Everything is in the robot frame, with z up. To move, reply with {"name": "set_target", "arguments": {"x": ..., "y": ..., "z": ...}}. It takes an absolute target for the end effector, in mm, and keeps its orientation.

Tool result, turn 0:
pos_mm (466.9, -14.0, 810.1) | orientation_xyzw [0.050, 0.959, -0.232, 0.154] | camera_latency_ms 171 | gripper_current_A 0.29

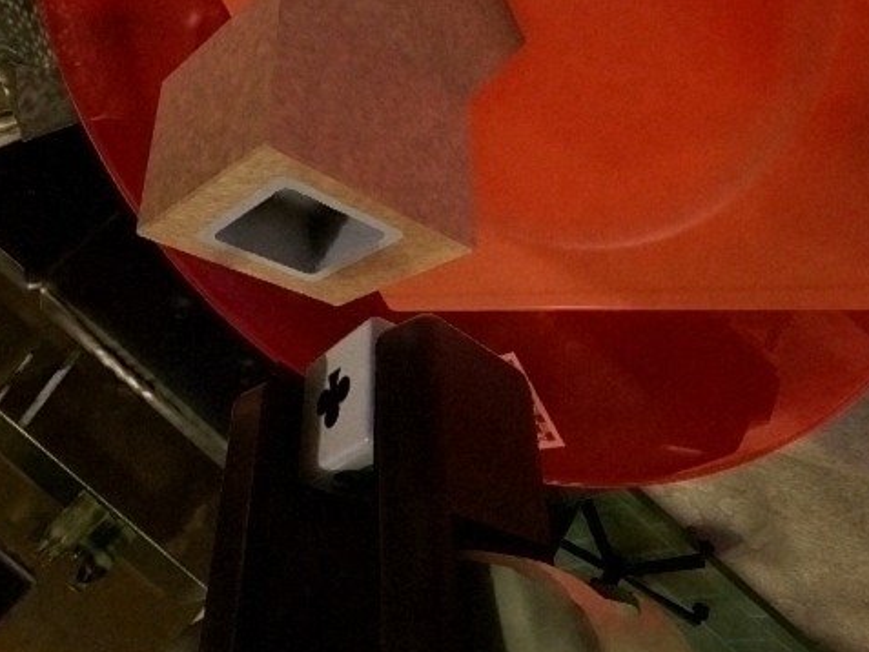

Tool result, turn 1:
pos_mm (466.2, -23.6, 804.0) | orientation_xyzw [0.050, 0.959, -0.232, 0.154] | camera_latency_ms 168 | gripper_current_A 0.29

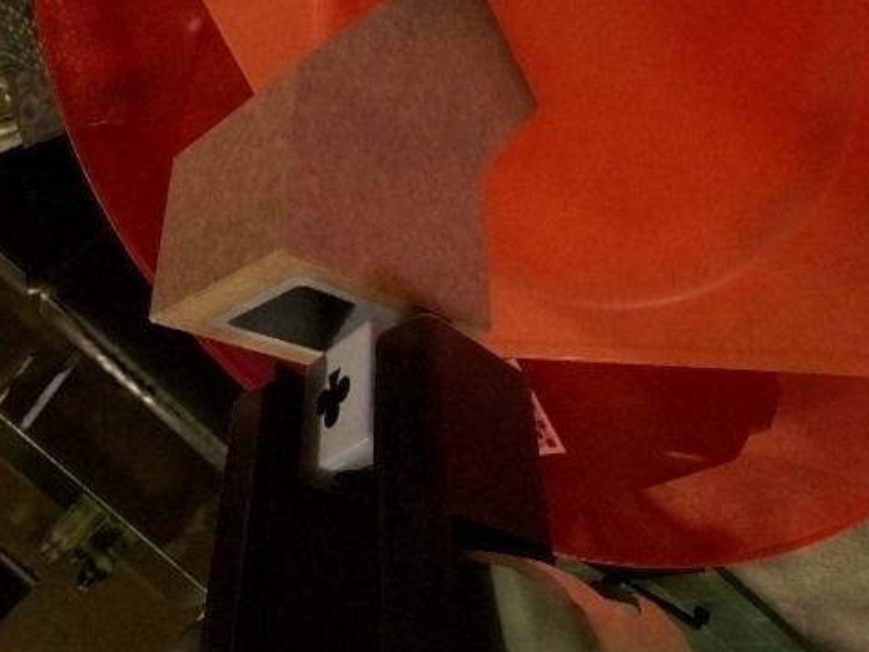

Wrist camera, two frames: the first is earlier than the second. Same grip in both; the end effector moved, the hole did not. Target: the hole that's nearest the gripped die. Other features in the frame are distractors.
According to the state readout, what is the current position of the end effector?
(466.2, -23.6, 804.0)
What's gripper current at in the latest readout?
0.29 A
